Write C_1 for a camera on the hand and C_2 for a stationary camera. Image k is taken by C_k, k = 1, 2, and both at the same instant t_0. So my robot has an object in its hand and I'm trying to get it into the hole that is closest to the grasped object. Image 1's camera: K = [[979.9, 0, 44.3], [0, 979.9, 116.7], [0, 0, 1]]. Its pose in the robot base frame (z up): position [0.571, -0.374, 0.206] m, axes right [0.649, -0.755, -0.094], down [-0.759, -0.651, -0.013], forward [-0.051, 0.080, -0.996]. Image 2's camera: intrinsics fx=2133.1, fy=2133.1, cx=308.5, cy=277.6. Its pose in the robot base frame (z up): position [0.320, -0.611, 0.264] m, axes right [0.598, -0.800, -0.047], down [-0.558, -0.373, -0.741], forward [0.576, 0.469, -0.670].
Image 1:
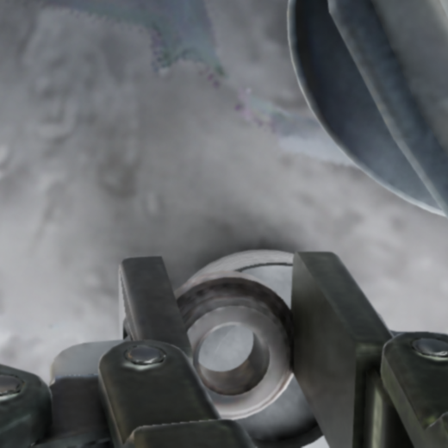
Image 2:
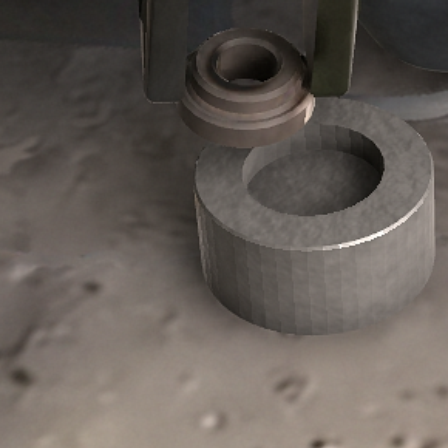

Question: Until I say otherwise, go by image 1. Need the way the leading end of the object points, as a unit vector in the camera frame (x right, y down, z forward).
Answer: [0.00, -0.08, 1.00]

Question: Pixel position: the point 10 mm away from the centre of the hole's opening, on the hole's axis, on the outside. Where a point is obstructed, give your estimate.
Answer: (286, 395)

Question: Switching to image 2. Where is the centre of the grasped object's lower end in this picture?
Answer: (245, 102)

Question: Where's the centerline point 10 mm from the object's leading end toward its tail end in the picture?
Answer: (247, 60)

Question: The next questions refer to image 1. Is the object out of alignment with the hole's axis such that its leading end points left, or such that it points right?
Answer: left

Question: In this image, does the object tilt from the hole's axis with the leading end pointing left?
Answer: yes

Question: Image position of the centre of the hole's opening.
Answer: (278, 380)

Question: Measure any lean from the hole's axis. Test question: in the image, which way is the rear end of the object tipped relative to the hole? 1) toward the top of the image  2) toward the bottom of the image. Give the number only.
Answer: 2

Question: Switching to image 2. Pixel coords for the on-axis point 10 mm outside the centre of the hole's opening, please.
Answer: (310, 125)

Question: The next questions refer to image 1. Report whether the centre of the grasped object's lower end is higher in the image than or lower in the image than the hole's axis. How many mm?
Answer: higher, 9.3 mm

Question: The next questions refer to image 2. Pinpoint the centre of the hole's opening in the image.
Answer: (313, 168)

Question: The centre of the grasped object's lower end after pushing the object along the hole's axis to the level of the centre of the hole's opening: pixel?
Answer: (248, 142)

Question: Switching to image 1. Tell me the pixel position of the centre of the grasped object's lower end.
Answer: (221, 339)

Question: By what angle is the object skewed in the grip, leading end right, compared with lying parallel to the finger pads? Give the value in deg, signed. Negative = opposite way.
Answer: 0

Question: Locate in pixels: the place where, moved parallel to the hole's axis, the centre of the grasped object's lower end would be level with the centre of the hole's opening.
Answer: (217, 329)

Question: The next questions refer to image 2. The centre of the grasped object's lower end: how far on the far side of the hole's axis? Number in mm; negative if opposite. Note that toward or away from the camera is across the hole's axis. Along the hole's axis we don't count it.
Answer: 9.1
